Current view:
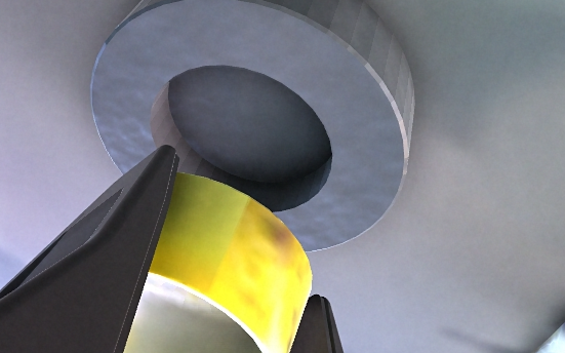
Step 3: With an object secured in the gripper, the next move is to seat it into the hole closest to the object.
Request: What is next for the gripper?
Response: Move the object 2.4 mm to the left and 5.3 mm further from the camera. Then push it straight in.
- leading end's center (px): (203, 249)
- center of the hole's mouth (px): (237, 145)
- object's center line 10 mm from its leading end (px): (181, 298)
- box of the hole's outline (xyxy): [150, 65, 331, 212]
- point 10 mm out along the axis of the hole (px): (223, 176)
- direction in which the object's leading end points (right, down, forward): [0.32, -0.63, 0.71]
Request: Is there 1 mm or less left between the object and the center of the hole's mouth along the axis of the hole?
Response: no
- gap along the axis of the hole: 32.1 mm
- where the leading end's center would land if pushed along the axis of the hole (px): (254, 134)
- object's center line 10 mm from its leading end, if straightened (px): (182, 297)
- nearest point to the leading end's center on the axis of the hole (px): (184, 259)
